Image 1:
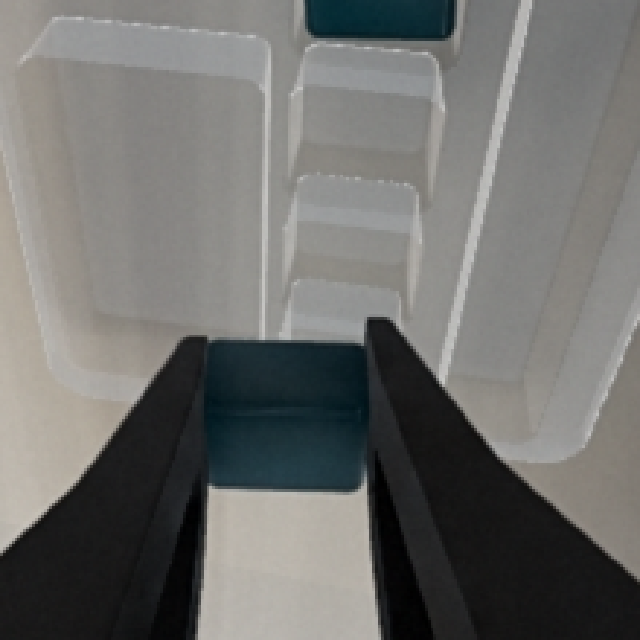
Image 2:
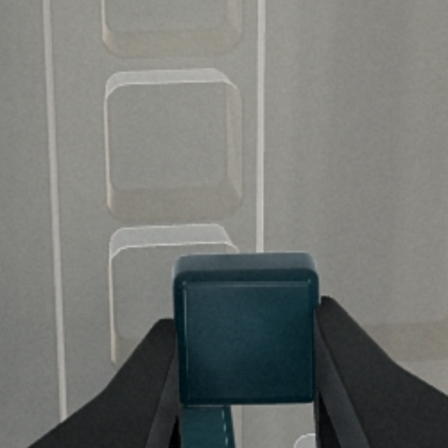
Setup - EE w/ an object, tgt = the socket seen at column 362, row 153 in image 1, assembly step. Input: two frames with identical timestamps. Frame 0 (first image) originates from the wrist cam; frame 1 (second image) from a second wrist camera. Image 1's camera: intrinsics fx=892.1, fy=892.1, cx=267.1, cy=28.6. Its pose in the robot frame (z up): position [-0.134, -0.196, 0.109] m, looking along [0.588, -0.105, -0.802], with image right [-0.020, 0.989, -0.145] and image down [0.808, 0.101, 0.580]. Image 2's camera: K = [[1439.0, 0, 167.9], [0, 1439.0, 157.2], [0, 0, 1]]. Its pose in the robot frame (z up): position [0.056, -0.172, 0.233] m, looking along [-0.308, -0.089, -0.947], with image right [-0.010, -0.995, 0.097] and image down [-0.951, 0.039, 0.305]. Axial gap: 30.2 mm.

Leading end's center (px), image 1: [285, 379]
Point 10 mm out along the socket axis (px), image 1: [357, 204]
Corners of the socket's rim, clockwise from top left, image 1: [289, 84], [450, 101], [428, 217], [284, 199]
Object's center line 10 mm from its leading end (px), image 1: [284, 456]
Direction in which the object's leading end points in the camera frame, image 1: [0.03, -0.60, 0.80]
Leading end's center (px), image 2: [245, 314]
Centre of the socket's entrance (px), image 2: [176, 310]
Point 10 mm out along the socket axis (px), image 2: [183, 335]
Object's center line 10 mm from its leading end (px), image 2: [247, 343]
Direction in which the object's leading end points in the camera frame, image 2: [0.02, -0.29, 0.96]
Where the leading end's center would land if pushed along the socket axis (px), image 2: [218, 240]
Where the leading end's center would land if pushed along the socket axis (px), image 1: [310, 205]
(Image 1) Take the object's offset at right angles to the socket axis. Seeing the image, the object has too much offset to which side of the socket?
The left
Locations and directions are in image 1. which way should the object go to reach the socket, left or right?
right
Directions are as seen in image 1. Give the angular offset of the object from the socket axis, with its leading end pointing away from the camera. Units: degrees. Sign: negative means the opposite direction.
-1
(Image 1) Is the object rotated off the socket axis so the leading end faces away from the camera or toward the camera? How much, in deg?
1 degree toward
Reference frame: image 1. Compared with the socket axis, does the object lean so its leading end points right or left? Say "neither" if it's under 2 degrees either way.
Left
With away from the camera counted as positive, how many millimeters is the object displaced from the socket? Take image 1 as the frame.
12.3 mm
